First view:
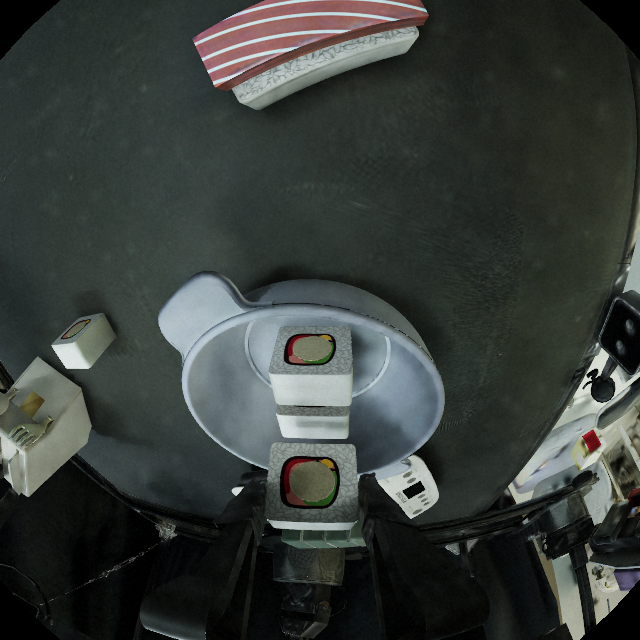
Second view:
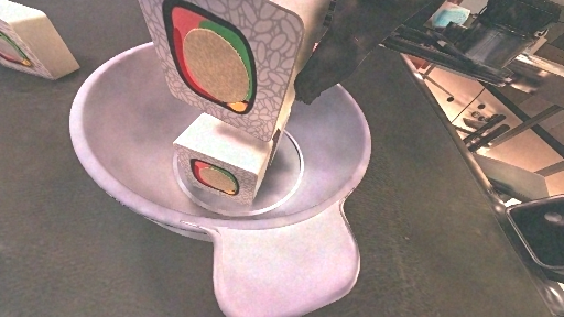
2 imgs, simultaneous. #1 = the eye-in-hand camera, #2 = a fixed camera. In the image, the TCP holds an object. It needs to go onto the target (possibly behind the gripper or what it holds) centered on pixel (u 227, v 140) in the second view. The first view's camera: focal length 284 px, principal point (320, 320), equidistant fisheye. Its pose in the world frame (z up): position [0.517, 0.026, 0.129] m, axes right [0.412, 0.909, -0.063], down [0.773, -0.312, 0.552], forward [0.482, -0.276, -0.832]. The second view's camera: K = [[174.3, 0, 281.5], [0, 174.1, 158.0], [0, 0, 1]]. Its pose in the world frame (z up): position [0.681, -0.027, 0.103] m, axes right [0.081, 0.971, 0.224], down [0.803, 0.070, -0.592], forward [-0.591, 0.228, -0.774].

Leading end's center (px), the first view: (313, 413)
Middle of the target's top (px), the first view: (313, 428)
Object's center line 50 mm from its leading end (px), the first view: (310, 516)
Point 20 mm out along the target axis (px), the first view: (310, 461)
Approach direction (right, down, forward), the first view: [0.06, -0.55, 0.83]
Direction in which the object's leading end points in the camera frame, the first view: [0.01, -0.63, 0.78]
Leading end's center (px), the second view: (245, 116)
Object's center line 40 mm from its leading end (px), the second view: (254, 21)
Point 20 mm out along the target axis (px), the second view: (227, 101)
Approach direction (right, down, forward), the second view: [-0.22, 0.59, 0.77]
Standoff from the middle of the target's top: 2.1 mm
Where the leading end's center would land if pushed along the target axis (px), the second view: (245, 120)
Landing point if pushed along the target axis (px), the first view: (313, 410)

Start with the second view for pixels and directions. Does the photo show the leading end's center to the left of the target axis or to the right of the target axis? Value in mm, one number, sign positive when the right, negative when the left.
7.4

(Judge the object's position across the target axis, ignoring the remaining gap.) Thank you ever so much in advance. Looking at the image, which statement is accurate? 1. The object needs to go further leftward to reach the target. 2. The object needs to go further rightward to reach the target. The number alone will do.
1

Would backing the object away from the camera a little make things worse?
Yes

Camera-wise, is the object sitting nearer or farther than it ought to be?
farther

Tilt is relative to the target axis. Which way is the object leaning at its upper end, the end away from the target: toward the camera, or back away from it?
Toward the camera

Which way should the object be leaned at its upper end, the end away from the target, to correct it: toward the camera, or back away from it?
Back away from it
